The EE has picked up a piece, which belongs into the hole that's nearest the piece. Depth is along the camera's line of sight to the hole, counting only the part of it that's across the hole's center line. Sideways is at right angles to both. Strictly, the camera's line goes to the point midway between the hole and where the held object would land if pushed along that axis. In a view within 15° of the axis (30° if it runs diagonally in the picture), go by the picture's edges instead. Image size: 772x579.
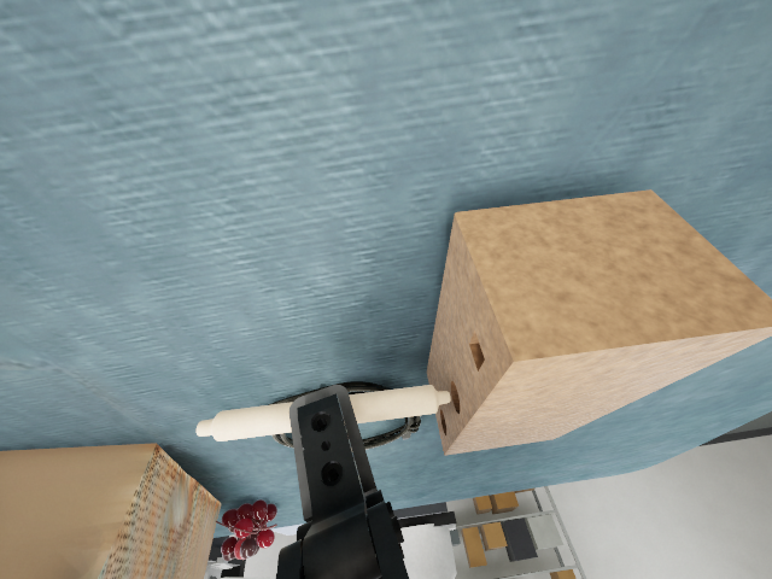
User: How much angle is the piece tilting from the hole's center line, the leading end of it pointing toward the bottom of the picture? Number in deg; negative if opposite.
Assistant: 1

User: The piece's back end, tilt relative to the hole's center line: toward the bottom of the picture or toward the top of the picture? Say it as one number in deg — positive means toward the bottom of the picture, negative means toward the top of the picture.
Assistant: -1

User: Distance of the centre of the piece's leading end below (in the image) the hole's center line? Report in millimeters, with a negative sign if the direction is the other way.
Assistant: -0.4

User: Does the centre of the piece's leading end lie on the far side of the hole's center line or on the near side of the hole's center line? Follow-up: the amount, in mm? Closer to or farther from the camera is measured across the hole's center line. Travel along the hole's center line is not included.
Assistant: Unclear from this view: somewhere between 5.0 mm to the near side and 5.0 mm to the far side. I'd look again from closer, or from another side.

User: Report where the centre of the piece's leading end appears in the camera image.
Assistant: (449, 396)

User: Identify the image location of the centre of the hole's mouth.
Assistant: (455, 396)

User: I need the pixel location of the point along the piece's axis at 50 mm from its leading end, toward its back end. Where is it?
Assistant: (325, 412)

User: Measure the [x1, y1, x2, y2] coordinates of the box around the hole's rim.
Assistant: [450, 380, 460, 413]

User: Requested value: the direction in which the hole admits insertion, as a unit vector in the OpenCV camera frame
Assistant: [0.99, -0.12, 0.04]

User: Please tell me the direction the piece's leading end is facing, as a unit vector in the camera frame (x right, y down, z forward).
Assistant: [0.99, -0.11, 0.04]

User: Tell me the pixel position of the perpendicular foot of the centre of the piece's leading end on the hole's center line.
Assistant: (450, 397)

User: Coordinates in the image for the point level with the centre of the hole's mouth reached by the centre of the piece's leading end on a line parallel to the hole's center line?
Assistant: (454, 396)

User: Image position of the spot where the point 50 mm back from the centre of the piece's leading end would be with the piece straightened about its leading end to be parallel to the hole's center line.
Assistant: (326, 414)
